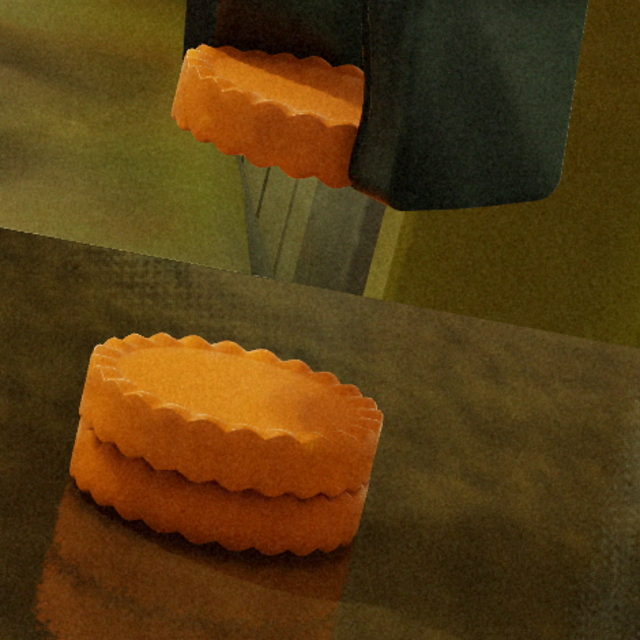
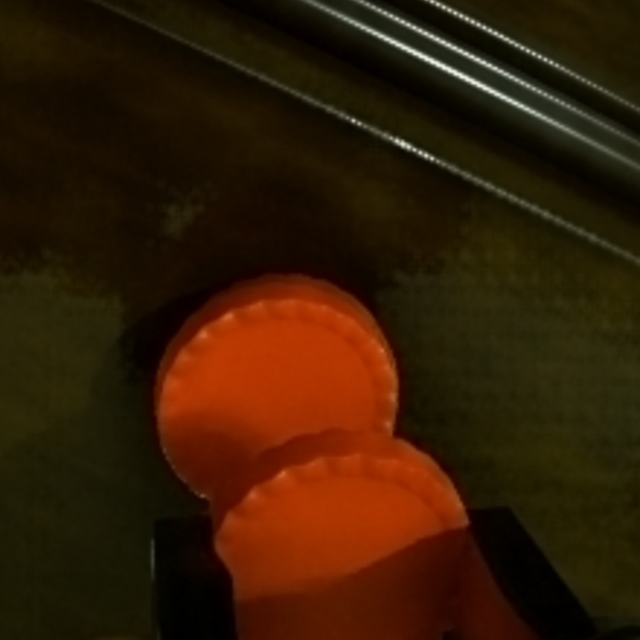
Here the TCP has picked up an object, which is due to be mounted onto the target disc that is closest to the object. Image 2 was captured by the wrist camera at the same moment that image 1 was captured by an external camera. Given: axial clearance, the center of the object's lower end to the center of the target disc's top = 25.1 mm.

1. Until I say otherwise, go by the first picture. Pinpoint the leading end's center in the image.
(316, 151)
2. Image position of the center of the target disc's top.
(238, 383)
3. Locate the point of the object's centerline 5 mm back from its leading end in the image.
(327, 106)
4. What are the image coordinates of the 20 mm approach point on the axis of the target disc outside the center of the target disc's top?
(280, 204)
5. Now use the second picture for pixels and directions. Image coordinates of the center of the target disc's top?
(278, 413)
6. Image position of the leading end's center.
(332, 546)
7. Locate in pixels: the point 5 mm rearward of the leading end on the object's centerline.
(338, 569)
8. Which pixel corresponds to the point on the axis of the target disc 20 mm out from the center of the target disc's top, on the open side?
(300, 486)
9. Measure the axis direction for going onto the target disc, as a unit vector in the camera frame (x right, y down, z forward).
[-0.01, -0.33, 0.94]
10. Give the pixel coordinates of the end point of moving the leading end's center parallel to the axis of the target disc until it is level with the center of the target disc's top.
(302, 449)
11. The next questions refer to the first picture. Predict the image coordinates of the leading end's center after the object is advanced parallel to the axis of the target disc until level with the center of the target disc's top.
(263, 373)
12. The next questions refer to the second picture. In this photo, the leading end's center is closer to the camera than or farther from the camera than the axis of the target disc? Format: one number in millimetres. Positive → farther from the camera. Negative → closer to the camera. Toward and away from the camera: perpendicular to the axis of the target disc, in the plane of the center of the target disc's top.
6.1
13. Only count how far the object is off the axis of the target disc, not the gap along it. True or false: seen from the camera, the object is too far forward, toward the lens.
False
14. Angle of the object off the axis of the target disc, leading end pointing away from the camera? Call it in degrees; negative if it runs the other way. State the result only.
-1
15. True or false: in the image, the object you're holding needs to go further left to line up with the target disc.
True
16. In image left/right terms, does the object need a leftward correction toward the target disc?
Yes
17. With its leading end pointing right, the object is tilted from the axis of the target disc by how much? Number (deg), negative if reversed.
1
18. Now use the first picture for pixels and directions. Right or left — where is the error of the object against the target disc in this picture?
Right
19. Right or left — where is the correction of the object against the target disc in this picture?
Left
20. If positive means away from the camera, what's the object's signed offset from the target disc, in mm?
+5.9 mm
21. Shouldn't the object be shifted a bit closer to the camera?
Yes
